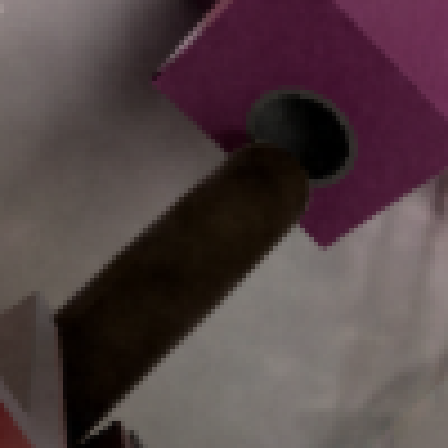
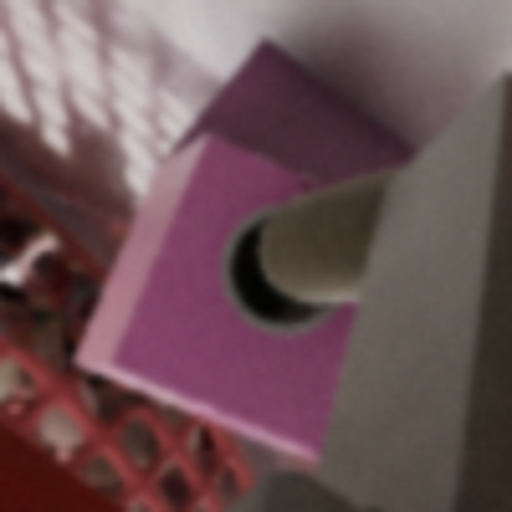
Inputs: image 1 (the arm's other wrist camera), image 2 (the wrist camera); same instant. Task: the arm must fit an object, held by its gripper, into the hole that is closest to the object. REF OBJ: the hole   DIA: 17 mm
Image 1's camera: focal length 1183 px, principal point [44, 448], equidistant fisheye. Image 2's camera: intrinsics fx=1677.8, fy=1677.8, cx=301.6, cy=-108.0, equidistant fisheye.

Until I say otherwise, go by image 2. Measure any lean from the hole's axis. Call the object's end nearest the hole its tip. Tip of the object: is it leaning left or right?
Left.

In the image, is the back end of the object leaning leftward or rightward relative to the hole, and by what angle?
Rightward, 10°

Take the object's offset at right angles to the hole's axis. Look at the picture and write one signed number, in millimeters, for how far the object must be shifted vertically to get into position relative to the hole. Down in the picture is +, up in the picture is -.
+2.3 mm
